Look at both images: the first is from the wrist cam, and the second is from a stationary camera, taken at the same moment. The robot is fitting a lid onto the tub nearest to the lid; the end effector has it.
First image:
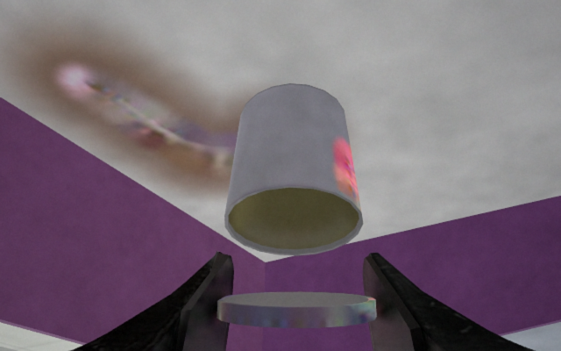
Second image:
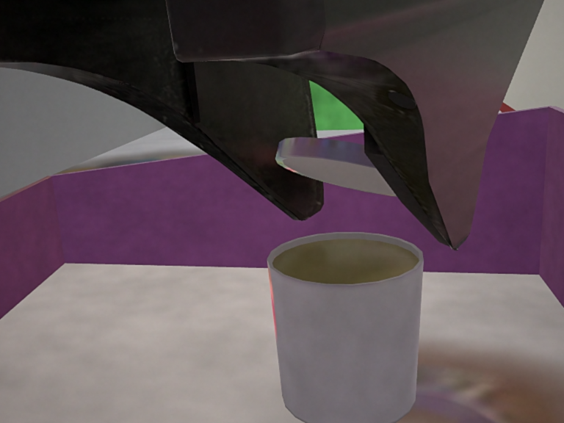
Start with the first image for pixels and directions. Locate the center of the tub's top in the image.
(293, 225)
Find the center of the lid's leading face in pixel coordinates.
(295, 298)
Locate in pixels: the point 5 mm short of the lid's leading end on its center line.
(295, 315)
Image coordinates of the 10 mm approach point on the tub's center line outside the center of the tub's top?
(293, 254)
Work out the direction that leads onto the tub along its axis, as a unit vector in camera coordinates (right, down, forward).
[0.01, -0.81, 0.59]
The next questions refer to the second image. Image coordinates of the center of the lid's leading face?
(357, 178)
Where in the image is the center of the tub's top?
(344, 255)
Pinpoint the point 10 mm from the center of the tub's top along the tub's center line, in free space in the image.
(343, 221)
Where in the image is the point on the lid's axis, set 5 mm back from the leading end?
(361, 161)
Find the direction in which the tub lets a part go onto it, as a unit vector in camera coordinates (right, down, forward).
[0.05, 0.96, 0.27]
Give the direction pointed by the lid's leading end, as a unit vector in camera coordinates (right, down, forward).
[-0.22, 0.97, -0.08]
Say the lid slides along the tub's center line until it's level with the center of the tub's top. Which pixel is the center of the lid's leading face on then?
(358, 246)
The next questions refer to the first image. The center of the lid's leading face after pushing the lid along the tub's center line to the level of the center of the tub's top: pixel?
(295, 238)
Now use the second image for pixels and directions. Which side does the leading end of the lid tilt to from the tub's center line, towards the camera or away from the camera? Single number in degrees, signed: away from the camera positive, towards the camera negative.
-22
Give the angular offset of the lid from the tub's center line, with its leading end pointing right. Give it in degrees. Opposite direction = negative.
-14
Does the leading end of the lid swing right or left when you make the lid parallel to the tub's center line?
Right
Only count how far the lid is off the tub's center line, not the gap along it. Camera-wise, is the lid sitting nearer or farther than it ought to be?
farther
